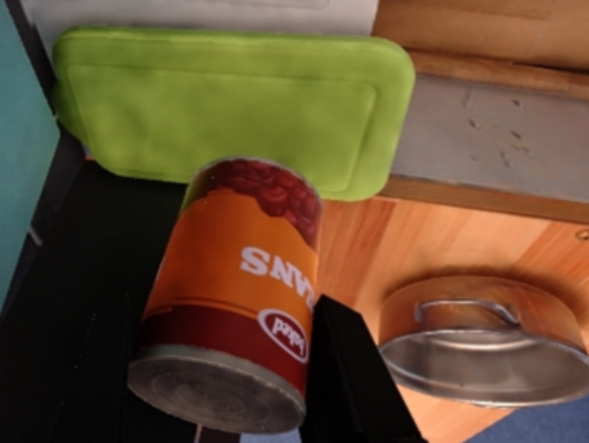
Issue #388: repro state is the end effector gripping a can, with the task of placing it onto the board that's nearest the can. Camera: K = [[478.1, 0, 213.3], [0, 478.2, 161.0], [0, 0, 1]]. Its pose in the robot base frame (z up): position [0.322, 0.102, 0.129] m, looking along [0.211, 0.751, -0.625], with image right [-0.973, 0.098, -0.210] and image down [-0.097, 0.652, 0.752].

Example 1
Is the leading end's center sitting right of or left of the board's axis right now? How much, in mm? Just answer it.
Right, 19.7 mm
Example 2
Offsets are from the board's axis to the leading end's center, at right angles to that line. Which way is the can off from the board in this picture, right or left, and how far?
Right, 19.7 mm
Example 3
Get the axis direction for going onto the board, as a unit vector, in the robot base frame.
[0.00, 0.00, -1.00]
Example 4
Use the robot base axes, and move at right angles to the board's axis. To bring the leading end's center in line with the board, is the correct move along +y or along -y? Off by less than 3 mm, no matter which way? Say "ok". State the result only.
ok
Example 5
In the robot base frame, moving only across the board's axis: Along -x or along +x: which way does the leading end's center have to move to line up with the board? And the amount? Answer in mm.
+x, 19.7 mm
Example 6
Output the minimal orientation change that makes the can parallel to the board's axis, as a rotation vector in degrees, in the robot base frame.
[-4, 0, 0]
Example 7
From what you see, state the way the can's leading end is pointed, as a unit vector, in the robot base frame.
[-0.01, 0.08, -1.00]
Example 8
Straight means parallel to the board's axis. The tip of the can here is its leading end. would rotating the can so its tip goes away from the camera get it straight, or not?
no
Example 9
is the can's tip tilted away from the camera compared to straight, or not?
yes
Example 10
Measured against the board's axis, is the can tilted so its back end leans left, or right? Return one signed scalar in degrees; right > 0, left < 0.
-1
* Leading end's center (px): [253, 203]
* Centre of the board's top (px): [212, 130]
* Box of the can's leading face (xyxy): [187, 154, 323, 244]
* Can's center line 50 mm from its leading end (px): [220, 353]
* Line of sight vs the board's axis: 48 degrees
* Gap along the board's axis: 28.9 mm
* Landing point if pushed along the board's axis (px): [266, 139]
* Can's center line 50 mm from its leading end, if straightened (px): [222, 359]
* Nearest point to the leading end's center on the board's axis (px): [194, 192]
